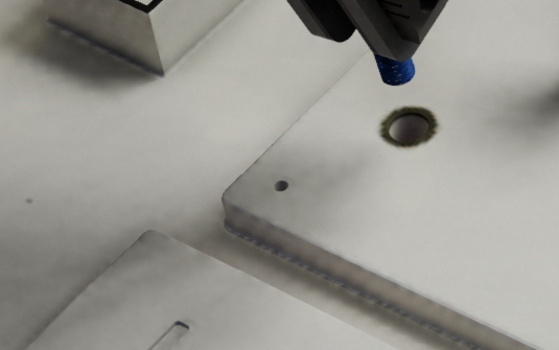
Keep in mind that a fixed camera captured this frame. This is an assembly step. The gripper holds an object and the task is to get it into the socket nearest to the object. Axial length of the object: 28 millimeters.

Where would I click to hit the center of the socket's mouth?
(408,126)
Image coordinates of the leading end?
(398,75)
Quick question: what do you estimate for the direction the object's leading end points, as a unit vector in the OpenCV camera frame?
[0.23, 0.69, 0.68]
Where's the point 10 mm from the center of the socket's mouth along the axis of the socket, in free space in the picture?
(403,94)
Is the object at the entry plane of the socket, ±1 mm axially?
No
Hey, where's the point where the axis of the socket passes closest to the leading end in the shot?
(398,69)
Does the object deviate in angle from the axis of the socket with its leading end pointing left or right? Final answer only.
Right
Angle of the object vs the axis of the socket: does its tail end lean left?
Yes
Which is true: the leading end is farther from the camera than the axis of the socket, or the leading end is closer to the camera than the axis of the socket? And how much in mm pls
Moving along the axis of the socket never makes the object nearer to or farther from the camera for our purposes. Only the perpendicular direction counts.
1.7 mm closer
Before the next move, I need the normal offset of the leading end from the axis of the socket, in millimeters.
1.7
